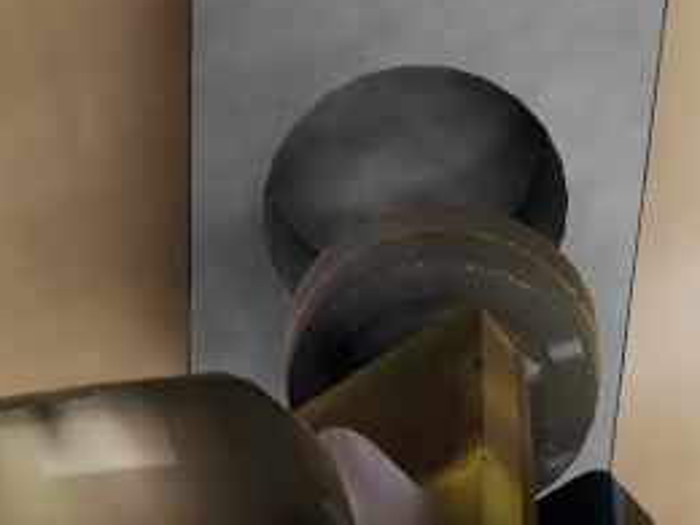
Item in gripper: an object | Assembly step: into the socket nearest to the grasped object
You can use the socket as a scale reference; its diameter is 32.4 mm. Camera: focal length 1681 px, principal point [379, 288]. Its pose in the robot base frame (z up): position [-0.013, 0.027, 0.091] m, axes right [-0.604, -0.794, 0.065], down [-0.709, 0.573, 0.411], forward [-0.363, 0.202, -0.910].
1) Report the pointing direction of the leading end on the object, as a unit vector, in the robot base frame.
[-0.01, -0.11, -0.99]
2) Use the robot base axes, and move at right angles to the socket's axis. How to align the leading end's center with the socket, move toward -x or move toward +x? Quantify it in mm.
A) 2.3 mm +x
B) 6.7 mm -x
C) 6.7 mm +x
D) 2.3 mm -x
C
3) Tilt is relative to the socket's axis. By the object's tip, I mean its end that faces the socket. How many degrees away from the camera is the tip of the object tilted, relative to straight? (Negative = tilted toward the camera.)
-2°
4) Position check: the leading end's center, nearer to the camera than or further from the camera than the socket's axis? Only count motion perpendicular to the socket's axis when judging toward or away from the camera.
Further
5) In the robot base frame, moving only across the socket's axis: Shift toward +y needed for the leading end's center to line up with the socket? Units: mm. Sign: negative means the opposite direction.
-3.6
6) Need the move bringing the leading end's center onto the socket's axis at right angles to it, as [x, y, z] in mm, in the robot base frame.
[6.7, -3.6, 0.0]
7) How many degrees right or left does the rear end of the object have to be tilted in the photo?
6° right.
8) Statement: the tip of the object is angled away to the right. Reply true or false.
true
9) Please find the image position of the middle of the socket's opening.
[416, 212]
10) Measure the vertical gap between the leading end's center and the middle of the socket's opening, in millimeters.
16.6
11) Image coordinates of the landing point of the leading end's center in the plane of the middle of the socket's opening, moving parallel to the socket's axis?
[426, 277]
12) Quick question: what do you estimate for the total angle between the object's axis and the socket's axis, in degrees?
7
